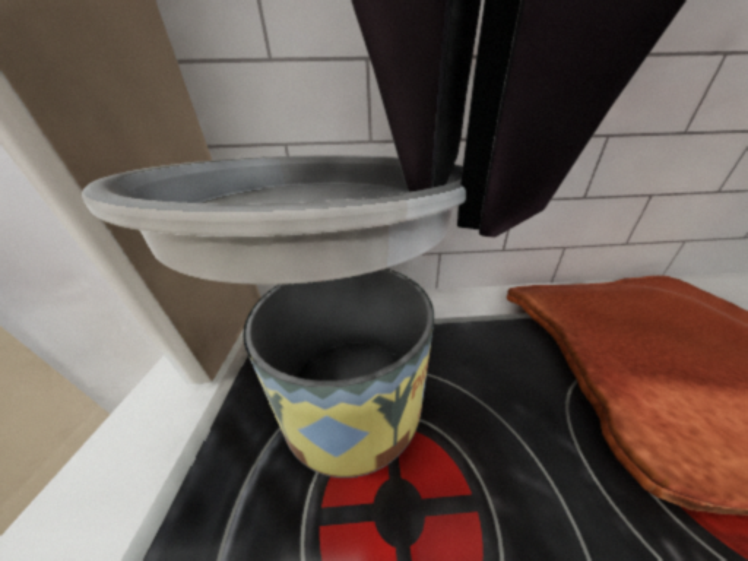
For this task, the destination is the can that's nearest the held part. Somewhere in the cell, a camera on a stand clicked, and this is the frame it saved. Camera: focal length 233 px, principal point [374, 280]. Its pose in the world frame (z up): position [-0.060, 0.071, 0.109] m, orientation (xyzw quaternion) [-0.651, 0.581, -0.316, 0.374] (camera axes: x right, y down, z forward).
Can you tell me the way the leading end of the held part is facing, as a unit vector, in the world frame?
[0.01, 0.02, -1.00]
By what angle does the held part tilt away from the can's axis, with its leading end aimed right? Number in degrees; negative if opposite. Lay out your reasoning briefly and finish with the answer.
Leading end at [316, 215]
10 mm back along its center line: [310, 167]
If it were straight, that would be at [309, 167]
The difference has a component of 1.0 px right
At about 5.01 px/mm, that's 1.0 / 5.01 = 0.2 mm
Its upper end leans asin(0.2 / 10) = 1° that way, so its leading end points left
Answer: -1
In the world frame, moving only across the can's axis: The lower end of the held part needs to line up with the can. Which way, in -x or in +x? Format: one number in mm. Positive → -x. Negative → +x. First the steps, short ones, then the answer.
Move right ≈ 3.7 mm, along [0.33, -0.94, 0.00]
Move away from the camera ≈ 11.7 mm, along [0.94, 0.33, 0.00]
x: 3.7 × 0.33 + 11.7 × 0.94 = 12.2 mm
Answer: -12.2
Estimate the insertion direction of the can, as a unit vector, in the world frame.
[0.00, 0.00, -1.00]
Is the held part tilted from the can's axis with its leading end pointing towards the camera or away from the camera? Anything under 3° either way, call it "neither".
neither
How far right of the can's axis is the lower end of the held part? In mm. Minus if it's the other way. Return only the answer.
-3.7
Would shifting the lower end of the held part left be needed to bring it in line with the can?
No
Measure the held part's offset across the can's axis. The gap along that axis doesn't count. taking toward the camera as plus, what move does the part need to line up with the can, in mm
-11.7 mm
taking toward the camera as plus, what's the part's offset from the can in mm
+11.7 mm
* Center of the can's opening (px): [342, 305]
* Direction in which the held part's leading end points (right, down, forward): [0.00, 0.85, 0.53]
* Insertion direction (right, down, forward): [0.02, 0.85, 0.52]
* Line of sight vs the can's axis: 53°
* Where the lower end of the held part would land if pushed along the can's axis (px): [333, 330]
